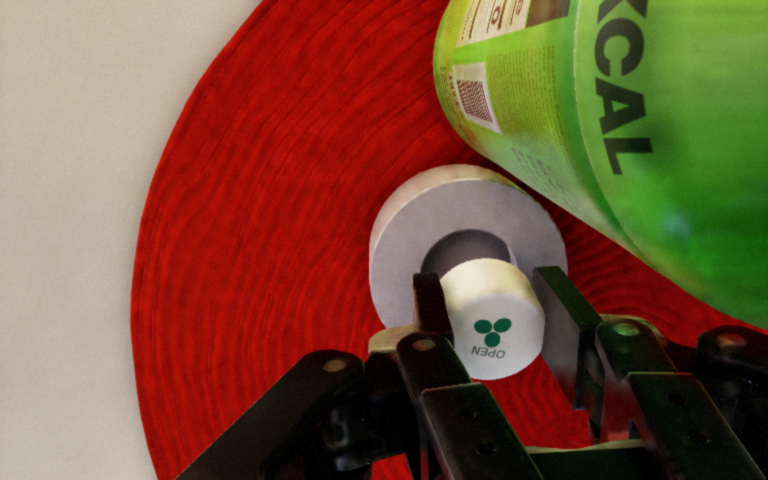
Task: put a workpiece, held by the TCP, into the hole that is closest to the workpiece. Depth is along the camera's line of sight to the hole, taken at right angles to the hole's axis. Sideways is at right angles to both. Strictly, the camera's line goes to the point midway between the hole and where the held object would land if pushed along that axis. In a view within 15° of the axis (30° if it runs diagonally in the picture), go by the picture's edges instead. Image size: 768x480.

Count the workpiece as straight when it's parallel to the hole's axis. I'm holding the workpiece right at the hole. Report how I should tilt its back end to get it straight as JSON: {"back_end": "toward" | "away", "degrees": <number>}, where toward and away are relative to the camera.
{"back_end": "toward", "degrees": 10}

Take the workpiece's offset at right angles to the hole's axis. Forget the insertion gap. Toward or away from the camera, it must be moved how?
Toward the camera
